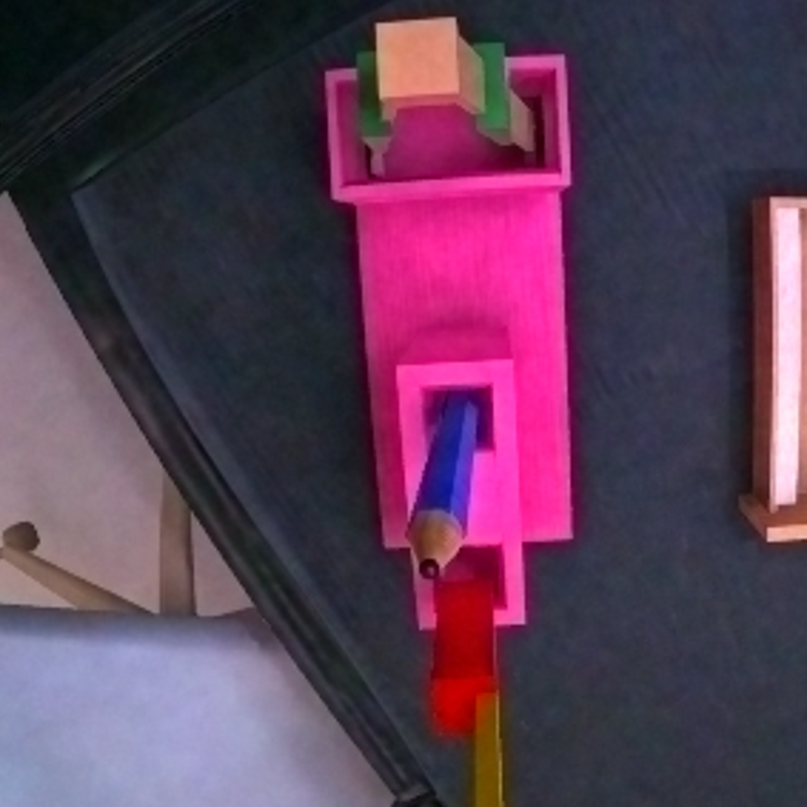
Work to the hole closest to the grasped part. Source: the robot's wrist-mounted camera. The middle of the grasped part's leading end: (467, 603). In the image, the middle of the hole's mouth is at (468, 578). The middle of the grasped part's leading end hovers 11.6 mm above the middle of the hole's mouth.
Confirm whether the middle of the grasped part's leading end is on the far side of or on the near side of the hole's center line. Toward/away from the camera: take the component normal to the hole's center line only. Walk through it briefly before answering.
Leading end at (467, 603), hole at (468, 578)
Gap along the axis ≈ 11.6 mm
Pushed straight in, it lands at (468, 587)
Its miss has a component of 9.7 px to the far side
Scale that way ≈ 2.95 px/mm
Offset = 9.7 / 2.95 = 3.3 mm
=> far side
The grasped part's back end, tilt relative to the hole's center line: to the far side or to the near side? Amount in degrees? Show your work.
Leading end at (467, 603)
50 mm back along its center line: (465, 685)
If it were straight, that would be at (462, 689)
The difference has a component of 4.4 px to the near side
At about 3.49 px/mm, that's 4.4 / 3.49 = 1.3 mm
Its back end leans asin(1.3 / 50) = 1° that way, so its leading end points to the far side
=> near side, 1°
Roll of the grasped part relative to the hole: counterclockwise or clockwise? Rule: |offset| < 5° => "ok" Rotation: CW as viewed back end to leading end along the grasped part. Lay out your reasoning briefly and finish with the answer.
Across its leading end, its midline runs from (442, 605) to (492, 601)
Matched to the hole, that would run from (442, 604) to (493, 602)
So it's rolled about 1° counterclockwise
=> ok
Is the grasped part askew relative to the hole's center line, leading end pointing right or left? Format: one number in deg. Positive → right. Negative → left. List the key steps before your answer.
Leading end at (467, 603)
50 mm back along its center line: (465, 685)
If it were straight, that would be at (462, 689)
The difference has a component of 3.3 px right
At about 4.1 px/mm, that's 3.3 / 4.1 = 0.8 mm
Its back end leans asin(0.8 / 50) = 1° that way, so its leading end points left
=> -1
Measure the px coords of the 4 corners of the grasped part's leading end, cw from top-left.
(440, 582), (491, 578), (494, 624), (445, 627)
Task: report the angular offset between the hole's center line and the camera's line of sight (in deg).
23°
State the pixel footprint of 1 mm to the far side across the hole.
3.0
